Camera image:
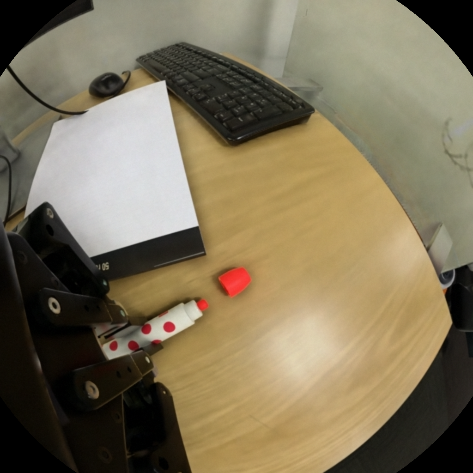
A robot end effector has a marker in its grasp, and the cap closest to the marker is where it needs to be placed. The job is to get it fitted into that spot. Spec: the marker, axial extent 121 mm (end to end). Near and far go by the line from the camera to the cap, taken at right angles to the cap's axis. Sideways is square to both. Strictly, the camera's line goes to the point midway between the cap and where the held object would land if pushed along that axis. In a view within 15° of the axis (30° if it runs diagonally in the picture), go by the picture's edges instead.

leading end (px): (206, 302)
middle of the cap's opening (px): (224, 287)
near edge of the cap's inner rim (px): (225, 287)
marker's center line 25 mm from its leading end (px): (176, 319)
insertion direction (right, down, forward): [0.84, -0.48, 0.27]
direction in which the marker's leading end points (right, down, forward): [0.84, -0.48, 0.27]
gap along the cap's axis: 16.5 mm
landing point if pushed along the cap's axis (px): (226, 290)
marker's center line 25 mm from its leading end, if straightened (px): (176, 319)
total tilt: 0°
